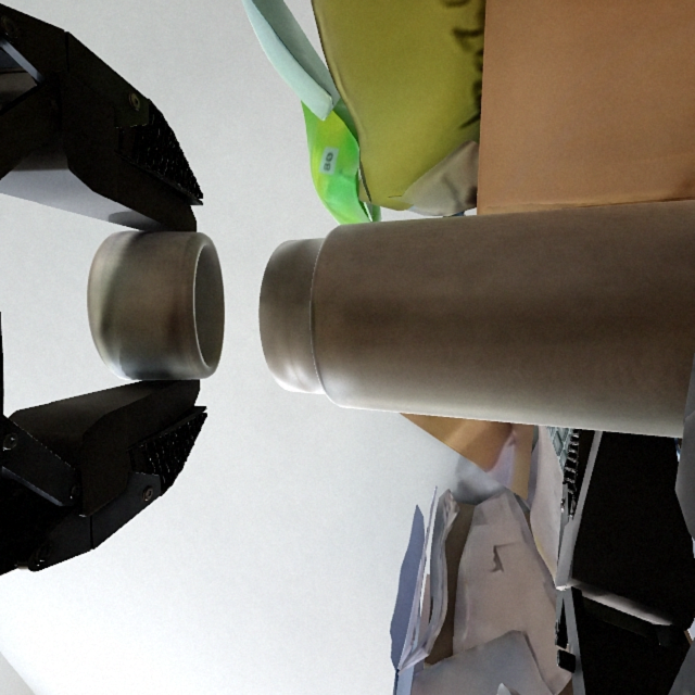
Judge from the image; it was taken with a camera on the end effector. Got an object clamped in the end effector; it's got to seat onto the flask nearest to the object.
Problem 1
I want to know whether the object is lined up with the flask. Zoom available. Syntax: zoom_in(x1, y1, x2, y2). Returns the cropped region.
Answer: zoom_in(60, 70, 440, 450)
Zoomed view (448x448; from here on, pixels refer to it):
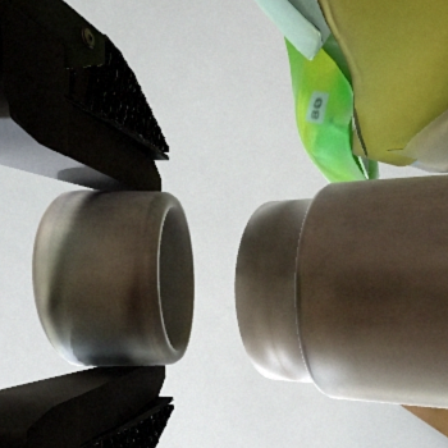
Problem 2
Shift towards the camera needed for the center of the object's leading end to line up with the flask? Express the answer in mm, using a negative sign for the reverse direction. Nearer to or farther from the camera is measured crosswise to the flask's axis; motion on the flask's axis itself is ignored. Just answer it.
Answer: 12.9
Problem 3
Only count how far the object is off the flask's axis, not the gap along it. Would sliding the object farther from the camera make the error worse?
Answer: Yes
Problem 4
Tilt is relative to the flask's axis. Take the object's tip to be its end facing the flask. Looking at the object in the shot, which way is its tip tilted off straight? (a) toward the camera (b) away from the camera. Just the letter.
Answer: b
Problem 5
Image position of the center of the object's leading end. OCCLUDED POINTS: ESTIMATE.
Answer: (178, 279)
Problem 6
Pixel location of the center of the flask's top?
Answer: (279, 291)
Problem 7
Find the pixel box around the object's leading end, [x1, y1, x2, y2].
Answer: [154, 193, 195, 362]
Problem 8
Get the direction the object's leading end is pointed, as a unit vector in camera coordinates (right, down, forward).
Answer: [0.99, -0.01, 0.12]
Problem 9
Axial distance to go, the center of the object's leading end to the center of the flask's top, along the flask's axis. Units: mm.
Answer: 47.2 mm
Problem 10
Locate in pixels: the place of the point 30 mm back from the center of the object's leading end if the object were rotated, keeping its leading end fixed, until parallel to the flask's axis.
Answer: (114, 280)
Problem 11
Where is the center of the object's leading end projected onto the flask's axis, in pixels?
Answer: (154, 291)
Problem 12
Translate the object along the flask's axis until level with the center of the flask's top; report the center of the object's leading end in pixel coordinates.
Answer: (296, 278)
